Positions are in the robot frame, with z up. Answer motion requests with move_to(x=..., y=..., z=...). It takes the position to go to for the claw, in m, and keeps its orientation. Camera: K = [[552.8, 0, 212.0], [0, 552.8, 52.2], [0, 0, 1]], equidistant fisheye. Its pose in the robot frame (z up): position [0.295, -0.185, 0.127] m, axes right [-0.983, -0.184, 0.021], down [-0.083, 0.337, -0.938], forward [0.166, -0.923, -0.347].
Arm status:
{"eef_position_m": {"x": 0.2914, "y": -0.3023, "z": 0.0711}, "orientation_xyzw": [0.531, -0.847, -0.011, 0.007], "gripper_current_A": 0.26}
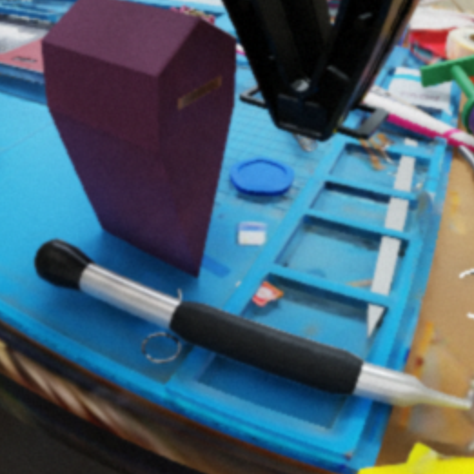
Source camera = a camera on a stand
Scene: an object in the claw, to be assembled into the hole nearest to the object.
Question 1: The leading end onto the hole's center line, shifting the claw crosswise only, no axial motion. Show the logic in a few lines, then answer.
Now at {"x": 0.2914, "y": -0.3023, "z": 0.0711}
Move by {"x": 0.0010, "y": 0.0023, "z": -0.0037}
x: 0.2914 + 0.0010 = 0.2924
y: -0.3023 + 0.0023 = -0.3000
z: 0.0711 - 0.0037 = 0.0674
So: move_to(x=0.2924, y=-0.3000, z=0.0674)
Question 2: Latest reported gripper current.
0.26 A
